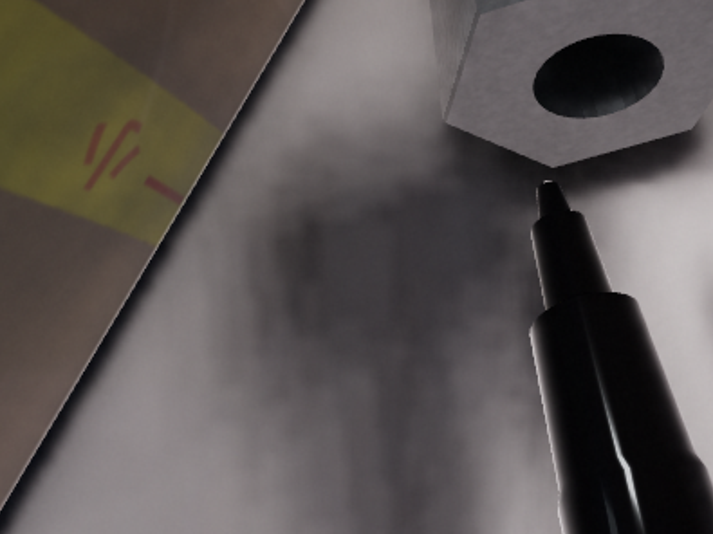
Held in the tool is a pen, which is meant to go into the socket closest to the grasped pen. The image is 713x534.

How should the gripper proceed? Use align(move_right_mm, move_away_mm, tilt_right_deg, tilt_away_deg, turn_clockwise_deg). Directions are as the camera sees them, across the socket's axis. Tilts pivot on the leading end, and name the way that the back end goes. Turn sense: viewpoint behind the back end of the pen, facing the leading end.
align(8.2, -1.2, -3, 4, 0)
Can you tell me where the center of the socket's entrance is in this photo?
x=598, y=78
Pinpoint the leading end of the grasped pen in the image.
x=545, y=180
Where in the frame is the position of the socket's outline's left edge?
x=533, y=94
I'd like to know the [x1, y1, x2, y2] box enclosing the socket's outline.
[533, 33, 664, 118]
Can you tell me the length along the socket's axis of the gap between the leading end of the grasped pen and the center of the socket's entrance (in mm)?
10.0 mm
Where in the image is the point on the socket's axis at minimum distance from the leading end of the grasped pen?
x=622, y=156
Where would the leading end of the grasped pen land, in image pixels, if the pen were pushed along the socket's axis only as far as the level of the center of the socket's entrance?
x=528, y=102
